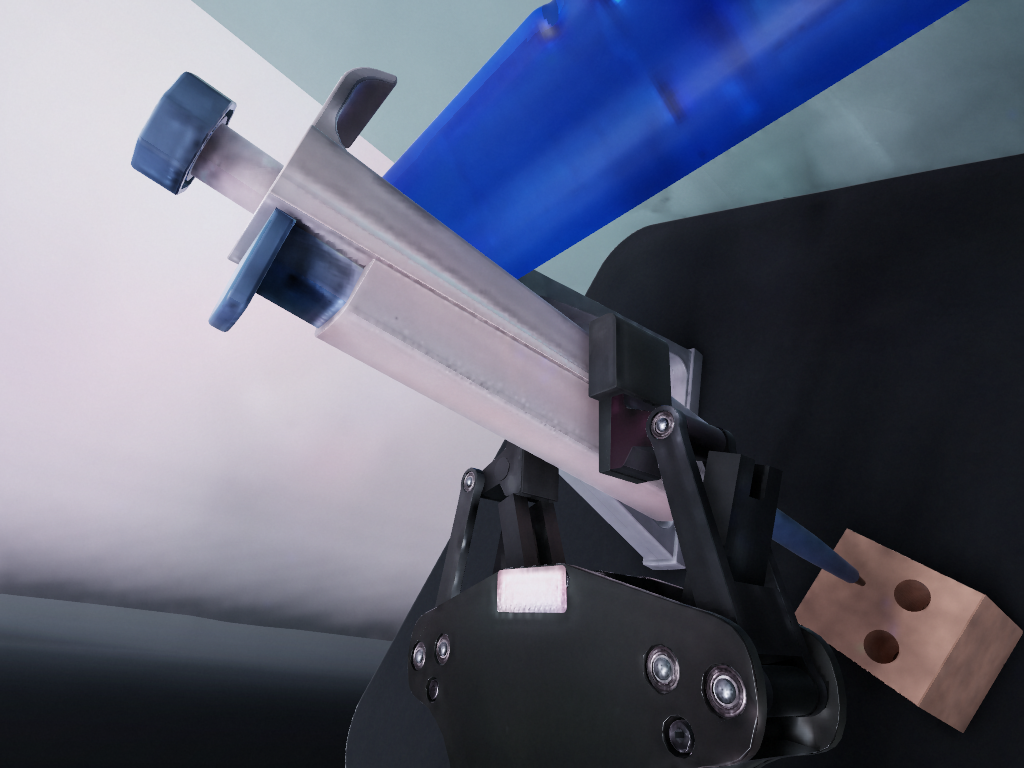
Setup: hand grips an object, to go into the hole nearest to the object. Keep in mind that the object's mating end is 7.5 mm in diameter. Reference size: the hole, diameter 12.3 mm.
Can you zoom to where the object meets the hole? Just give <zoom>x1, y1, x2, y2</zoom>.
<zoom>790, 500, 960, 670</zoom>
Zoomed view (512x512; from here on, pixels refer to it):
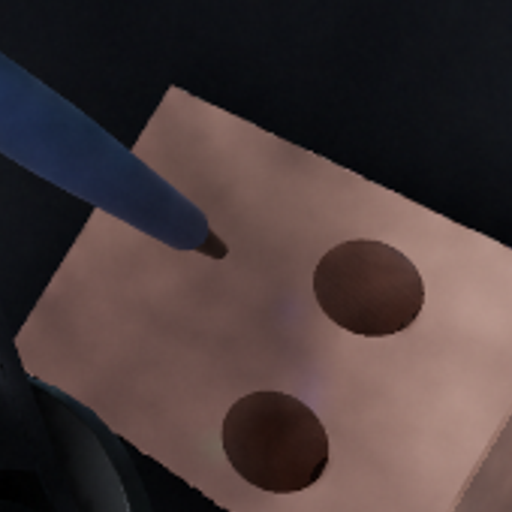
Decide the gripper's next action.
Move the object 0.75 cm right and 0.25 cm toward the top of the picture. Then guide it straight in.
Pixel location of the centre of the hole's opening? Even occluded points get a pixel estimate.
(367, 287)
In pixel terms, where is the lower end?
(216, 248)
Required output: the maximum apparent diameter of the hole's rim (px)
113
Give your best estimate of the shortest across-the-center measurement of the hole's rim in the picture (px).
95
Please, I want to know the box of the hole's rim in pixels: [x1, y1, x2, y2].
[313, 239, 424, 336]
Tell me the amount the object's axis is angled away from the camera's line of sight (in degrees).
26
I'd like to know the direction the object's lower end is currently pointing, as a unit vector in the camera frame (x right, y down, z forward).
[0.74, 0.47, 0.47]
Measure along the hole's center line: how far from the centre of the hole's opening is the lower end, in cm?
2.96 cm
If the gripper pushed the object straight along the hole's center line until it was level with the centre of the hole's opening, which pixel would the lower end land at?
(317, 326)
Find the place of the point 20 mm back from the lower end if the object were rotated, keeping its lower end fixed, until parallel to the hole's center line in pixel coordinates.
(140, 190)
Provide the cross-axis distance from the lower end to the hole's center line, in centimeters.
0.79
